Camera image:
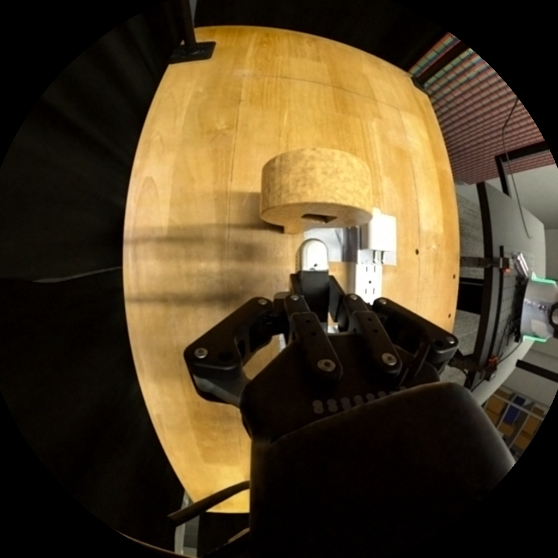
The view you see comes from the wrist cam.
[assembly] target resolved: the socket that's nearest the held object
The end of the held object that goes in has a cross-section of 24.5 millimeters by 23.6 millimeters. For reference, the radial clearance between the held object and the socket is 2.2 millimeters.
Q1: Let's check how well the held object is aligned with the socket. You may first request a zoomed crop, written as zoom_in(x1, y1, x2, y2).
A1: zoom_in(270, 190, 420, 340)
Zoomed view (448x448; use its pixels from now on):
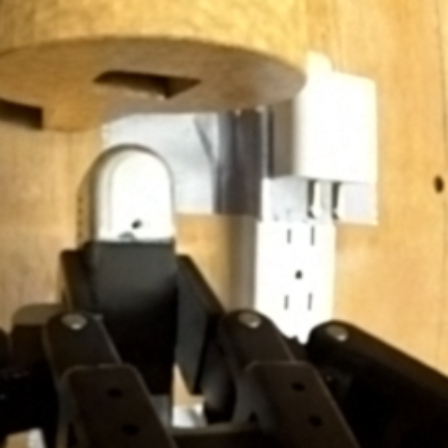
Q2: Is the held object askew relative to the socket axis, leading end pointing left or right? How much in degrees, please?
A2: Left, 1.5°
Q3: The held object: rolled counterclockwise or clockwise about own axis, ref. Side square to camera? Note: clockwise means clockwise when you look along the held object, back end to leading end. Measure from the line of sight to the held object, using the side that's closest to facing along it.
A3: Clockwise
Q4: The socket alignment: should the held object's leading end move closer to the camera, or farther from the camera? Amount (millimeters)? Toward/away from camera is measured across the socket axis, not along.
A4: 0 mm
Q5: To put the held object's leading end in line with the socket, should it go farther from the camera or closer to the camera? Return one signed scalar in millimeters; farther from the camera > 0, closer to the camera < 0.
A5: 0
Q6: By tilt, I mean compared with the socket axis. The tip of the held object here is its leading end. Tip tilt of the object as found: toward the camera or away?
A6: As found, the tip is tilted 8.5° away from the camera.
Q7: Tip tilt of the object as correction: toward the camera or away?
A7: As correction, the tip should be tilted 8.5° toward the camera.
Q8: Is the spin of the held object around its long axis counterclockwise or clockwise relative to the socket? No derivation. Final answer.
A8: Counterclockwise
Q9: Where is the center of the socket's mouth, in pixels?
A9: (140, 85)
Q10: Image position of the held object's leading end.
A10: (123, 151)
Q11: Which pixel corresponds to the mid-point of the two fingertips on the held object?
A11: (120, 285)
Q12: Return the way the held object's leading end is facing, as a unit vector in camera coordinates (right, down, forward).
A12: [0.02, -1.00, 0.08]
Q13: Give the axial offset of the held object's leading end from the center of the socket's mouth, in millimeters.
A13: 18 mm
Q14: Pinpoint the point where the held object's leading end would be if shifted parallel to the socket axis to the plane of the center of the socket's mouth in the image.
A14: (124, 85)
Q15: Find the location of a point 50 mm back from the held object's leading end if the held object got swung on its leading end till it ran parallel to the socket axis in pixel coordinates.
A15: (119, 335)
